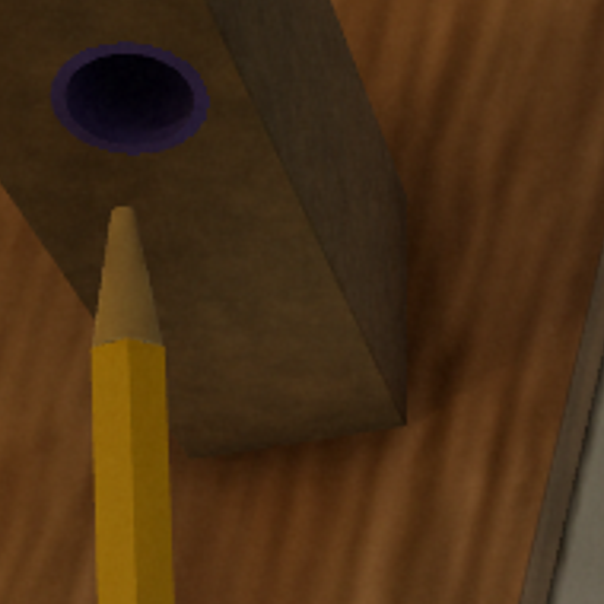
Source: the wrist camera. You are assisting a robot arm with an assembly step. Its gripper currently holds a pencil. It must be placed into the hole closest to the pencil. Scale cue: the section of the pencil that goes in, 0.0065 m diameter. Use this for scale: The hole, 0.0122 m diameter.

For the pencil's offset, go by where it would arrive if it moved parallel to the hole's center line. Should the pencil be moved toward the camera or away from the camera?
toward the camera
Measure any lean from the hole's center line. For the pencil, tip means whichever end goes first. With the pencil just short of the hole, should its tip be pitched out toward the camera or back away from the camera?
Back away from the camera
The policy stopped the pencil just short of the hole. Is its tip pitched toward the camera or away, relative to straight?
Its tip is pitched toward the camera.
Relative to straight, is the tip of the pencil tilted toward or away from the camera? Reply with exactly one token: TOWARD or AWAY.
TOWARD
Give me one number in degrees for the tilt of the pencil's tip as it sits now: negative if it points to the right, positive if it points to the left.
+6°
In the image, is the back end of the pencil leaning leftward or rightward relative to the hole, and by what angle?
Rightward, 6°
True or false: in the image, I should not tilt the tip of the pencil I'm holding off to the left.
True
